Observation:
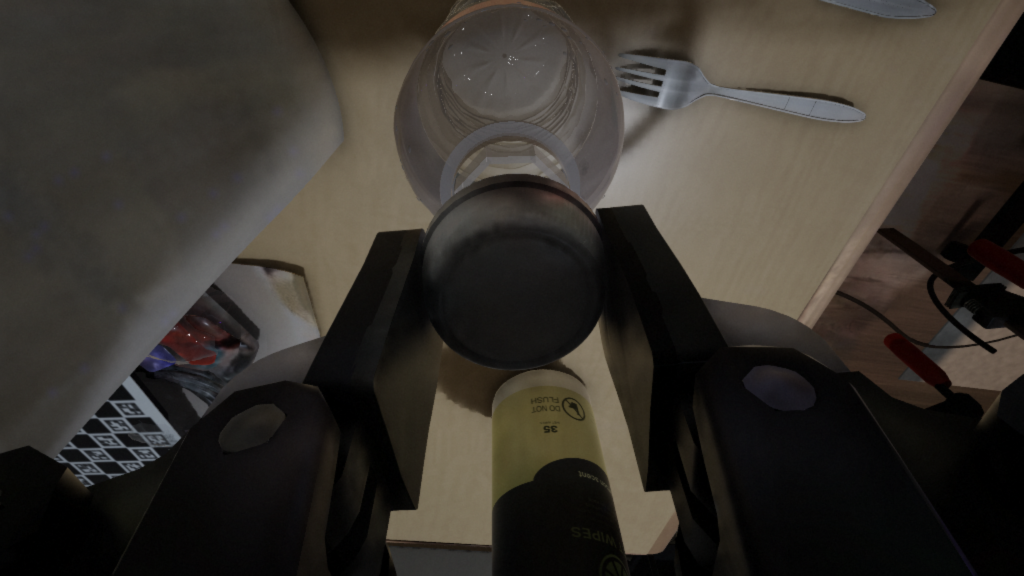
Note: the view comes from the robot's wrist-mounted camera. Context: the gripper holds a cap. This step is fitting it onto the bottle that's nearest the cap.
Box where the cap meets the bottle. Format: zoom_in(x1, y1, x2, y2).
zoom_in(340, 30, 710, 400)
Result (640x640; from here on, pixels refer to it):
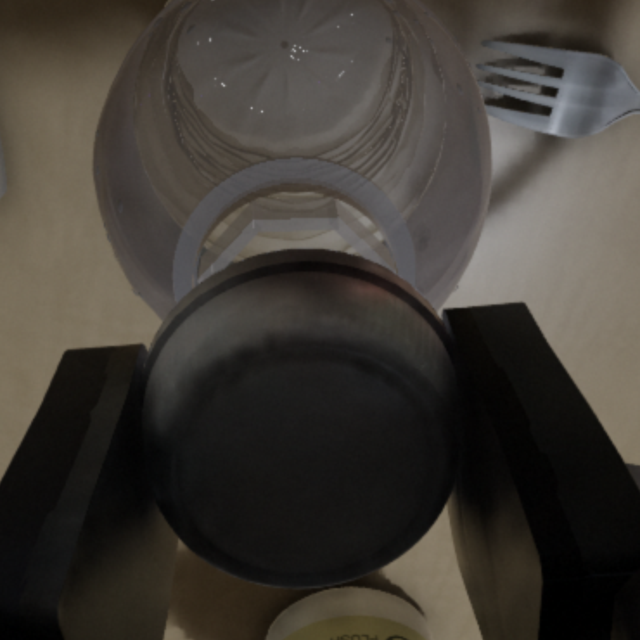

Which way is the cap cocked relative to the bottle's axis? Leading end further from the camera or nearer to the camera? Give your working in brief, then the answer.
If it were straight, the cap would be seen about 32° from end-on
It's seen about 30° from end-on
Its rear end leans 32 - 30 = 2° nearer to the camera, so its leading end points further from the camera
Answer: Further

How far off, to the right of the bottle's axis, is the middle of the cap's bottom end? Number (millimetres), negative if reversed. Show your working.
Leading end at [300, 405], bottle at [297, 313]
Gap along the axis ≈ 24.4 mm
Pushed straight on, it lands at [293, 295]
Its miss has a component of 3.0 px to the left
Scale that way ≈ 8.5 px/mm
Offset = 3.0 / 8.5 = 0.4 mm
Answer: -0.4

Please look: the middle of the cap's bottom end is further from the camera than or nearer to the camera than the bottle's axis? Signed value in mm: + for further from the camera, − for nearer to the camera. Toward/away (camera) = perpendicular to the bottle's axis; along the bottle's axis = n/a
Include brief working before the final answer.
Leading end at [300, 405], bottle at [297, 313]
Gap along the axis ≈ 24.4 mm
Pushed straight on, it lands at [293, 295]
Its miss has a component of 18.2 px nearer to the camera
Scale that way ≈ 7.82 px/mm
Offset = 18.2 / 7.82 = 2.3 mm
Answer: -2.3
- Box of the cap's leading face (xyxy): [140, 247, 458, 532]
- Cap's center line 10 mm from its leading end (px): [304, 465]
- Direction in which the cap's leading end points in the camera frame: [-0.04, -0.54, 0.84]
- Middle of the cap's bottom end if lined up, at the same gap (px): [305, 425]
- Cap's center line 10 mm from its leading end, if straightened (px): [303, 468]
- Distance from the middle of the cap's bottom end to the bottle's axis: 2.3 mm
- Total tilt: 2°
